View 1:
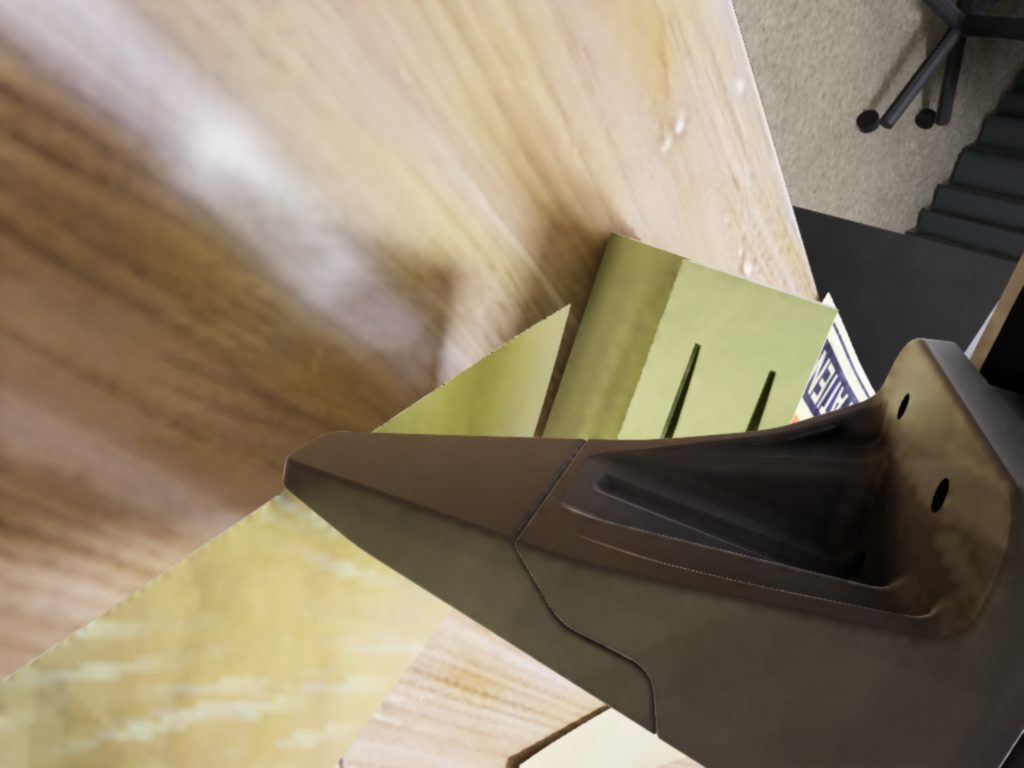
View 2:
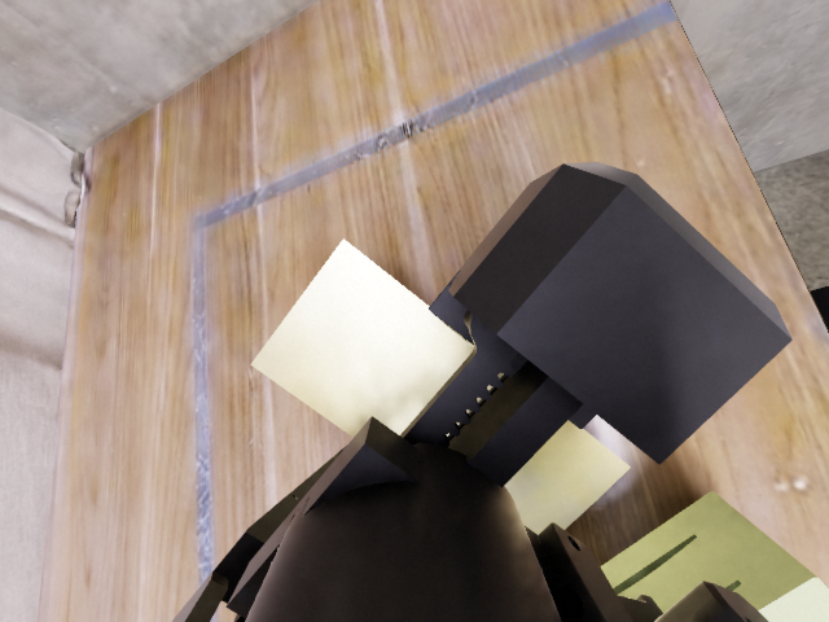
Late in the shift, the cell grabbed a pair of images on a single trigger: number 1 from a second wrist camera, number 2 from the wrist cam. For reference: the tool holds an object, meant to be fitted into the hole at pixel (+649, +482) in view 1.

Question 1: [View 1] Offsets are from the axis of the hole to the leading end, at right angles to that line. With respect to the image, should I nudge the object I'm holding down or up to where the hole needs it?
down
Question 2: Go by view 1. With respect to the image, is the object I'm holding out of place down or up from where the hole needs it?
up
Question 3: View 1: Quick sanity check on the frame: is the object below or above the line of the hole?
Above
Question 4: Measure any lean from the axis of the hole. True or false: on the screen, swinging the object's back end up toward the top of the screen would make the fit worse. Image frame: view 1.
False
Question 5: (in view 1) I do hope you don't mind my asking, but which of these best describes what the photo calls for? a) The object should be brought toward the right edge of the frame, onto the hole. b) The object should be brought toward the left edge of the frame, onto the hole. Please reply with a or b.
a
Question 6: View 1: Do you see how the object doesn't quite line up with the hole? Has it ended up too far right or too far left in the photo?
It's ended up too far left.
